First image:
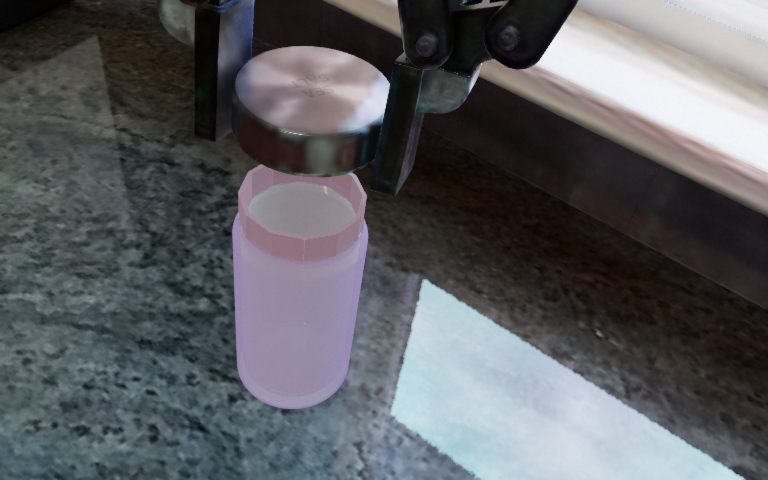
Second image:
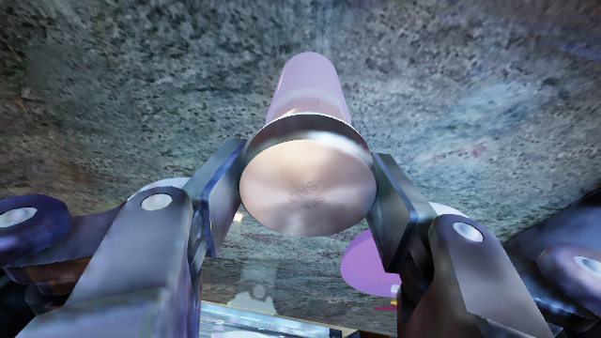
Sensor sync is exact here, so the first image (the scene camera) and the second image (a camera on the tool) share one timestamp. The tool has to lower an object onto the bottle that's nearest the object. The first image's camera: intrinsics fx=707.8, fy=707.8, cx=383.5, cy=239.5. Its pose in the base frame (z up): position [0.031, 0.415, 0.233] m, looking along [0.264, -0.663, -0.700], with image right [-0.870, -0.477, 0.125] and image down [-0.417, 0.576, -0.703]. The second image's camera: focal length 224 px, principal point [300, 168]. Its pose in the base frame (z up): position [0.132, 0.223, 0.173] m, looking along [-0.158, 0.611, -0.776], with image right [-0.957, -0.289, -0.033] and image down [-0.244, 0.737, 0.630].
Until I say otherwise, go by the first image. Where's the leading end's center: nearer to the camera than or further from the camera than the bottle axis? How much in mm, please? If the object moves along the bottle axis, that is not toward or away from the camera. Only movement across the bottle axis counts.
4.5 mm further
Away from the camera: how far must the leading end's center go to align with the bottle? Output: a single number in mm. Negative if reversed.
-4.5
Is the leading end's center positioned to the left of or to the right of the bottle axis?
right
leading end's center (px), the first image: [311, 128]
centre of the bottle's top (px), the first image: [303, 194]
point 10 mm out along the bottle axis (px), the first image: [305, 168]
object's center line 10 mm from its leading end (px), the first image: [313, 98]
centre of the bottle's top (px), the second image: [307, 147]
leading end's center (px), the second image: [307, 169]
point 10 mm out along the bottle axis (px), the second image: [307, 160]
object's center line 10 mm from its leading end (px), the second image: [307, 188]
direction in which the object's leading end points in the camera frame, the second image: [0.03, -0.63, 0.78]
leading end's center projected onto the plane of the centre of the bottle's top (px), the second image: [307, 138]
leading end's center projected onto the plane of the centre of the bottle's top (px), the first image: [307, 184]
